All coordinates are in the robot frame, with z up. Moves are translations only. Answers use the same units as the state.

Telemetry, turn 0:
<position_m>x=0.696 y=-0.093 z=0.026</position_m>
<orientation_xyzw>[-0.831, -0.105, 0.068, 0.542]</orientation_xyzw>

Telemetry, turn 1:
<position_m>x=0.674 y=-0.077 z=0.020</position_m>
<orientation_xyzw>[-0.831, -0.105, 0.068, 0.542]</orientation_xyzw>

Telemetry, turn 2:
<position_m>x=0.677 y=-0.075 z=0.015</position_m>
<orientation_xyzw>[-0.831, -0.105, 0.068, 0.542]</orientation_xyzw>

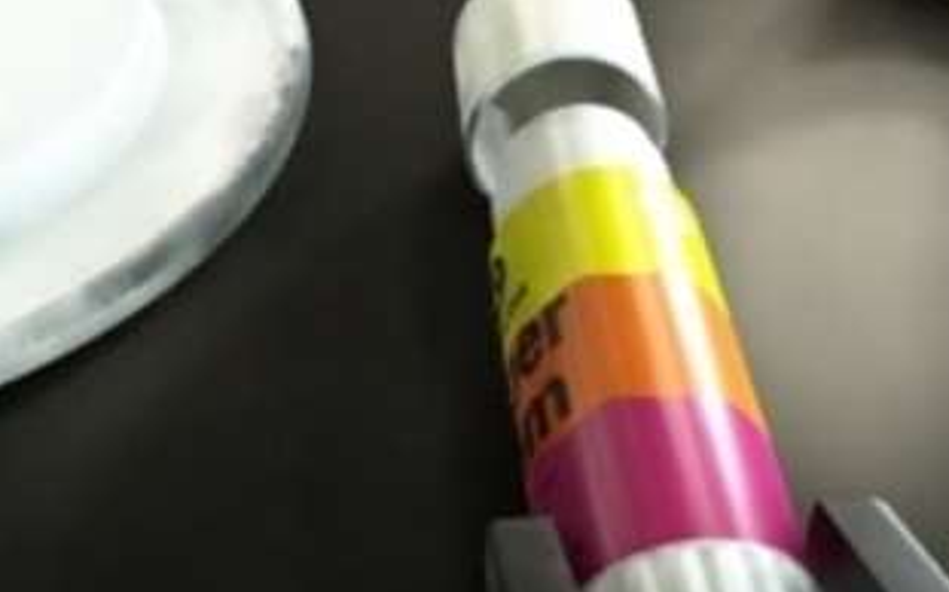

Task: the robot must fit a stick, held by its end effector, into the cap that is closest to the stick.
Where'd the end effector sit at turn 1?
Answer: x=0.674 y=-0.077 z=0.020
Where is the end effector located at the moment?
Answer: x=0.677 y=-0.075 z=0.015
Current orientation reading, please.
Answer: [-0.831, -0.105, 0.068, 0.542]
